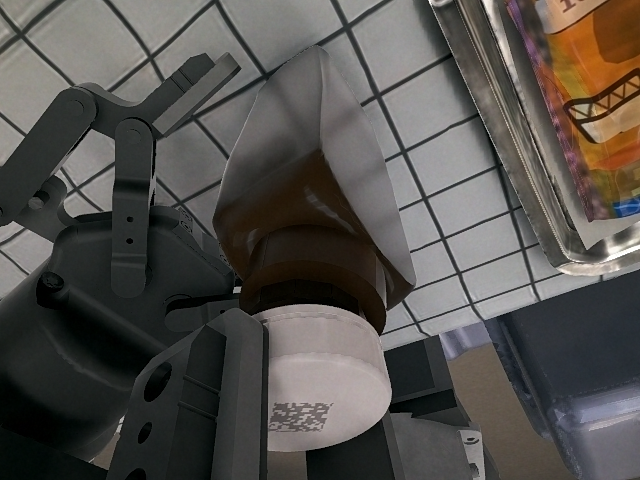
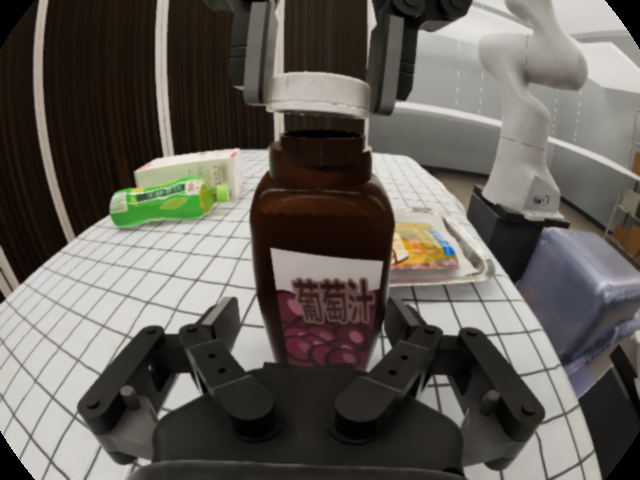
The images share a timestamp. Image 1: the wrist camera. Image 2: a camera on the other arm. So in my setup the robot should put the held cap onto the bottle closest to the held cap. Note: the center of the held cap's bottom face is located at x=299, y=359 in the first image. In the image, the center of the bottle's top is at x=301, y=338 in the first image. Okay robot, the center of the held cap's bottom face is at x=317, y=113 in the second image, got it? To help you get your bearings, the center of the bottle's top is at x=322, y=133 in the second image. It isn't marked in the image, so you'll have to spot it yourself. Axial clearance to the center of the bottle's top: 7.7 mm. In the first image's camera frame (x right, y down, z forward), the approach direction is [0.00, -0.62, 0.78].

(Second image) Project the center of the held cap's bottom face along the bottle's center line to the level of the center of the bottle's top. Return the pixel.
x=317, y=133
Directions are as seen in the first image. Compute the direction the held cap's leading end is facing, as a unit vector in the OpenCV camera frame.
[-0.11, -0.63, 0.77]
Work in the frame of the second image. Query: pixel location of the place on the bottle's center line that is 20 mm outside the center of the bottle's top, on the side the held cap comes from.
x=323, y=82
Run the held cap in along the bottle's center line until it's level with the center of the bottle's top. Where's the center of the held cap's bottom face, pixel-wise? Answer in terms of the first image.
x=300, y=333
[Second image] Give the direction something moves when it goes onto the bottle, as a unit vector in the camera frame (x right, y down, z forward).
[-0.01, 0.87, 0.50]
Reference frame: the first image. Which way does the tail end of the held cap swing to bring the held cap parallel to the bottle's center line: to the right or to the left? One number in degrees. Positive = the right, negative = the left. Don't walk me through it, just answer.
-6
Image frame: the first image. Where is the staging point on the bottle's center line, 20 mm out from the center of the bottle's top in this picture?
x=298, y=416
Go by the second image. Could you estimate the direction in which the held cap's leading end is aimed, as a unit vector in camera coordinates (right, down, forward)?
[-0.08, 0.90, 0.43]
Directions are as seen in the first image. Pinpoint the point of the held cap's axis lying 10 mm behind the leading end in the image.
x=302, y=399
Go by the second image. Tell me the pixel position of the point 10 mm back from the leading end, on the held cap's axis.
x=319, y=88
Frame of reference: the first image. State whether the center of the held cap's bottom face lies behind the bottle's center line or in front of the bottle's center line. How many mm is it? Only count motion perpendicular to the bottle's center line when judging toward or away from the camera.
2.3 mm in front
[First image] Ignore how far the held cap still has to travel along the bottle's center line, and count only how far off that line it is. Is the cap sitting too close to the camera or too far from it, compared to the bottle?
Too close
